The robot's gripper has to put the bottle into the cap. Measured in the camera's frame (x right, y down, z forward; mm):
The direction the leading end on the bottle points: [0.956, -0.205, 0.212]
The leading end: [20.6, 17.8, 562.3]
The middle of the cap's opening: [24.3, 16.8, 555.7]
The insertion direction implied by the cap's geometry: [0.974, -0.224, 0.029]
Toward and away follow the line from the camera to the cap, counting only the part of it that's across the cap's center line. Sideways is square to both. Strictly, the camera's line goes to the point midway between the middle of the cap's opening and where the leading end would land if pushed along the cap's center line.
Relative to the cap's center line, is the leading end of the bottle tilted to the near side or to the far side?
Far side
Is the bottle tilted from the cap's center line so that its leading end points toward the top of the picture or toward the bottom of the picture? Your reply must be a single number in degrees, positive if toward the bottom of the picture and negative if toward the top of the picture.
0
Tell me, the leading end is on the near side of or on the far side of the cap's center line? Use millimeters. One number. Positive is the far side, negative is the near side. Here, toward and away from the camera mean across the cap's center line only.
6.7
